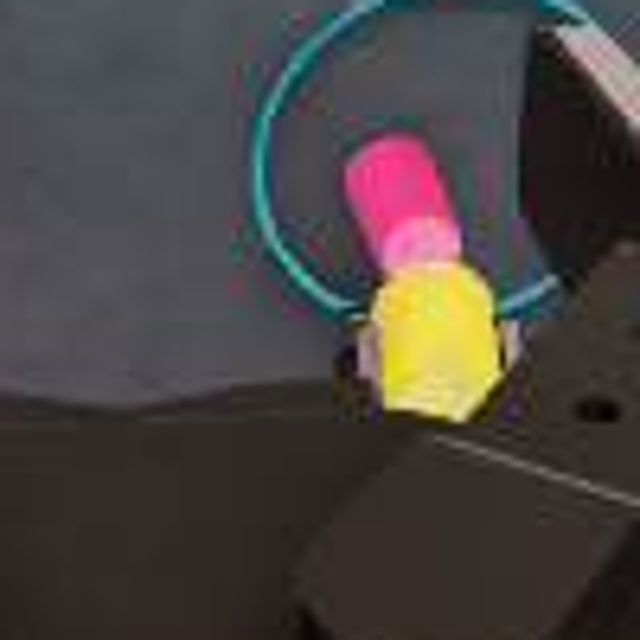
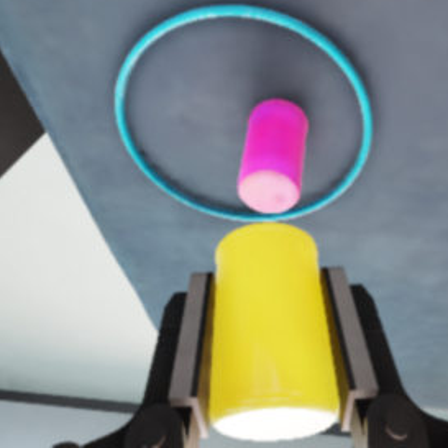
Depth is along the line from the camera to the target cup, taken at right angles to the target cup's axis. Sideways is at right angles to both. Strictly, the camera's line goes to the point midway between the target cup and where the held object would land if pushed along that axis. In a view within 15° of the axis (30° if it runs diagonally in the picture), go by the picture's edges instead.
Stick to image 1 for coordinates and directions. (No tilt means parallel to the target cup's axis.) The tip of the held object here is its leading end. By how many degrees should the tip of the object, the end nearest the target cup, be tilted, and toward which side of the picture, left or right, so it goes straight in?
8° to the left
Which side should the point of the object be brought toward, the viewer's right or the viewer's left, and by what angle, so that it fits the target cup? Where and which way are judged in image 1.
The viewer's left, 8°
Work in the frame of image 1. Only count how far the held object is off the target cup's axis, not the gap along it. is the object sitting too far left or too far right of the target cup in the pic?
too far left
